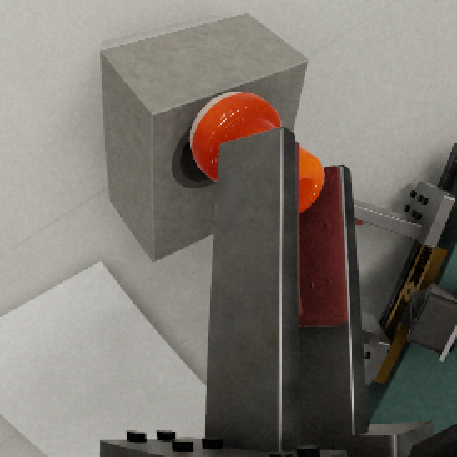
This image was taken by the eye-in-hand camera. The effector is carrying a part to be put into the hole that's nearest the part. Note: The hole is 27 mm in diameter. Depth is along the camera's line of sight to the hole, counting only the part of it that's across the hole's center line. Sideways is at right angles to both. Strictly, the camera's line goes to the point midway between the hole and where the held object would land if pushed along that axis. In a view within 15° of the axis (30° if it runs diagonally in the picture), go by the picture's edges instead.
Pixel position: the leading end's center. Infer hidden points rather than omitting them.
[222, 126]

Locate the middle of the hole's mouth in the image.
[218, 146]

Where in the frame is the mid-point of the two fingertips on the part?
[289, 160]

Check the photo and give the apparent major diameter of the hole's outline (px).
89

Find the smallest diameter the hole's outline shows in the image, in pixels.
52

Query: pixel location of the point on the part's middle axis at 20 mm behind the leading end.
[263, 161]

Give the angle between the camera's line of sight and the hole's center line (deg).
55

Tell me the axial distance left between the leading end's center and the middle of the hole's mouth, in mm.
3.6

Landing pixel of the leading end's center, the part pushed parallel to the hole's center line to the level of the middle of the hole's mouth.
[215, 118]

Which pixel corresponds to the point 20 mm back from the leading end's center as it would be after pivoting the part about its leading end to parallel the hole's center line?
[266, 170]

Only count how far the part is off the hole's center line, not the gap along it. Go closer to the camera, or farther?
Farther.

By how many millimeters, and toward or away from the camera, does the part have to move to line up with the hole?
11.0 mm away from the camera.

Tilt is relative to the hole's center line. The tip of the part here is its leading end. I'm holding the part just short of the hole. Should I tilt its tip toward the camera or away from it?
Toward the camera.

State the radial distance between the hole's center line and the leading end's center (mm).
12.1

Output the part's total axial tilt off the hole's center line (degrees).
11
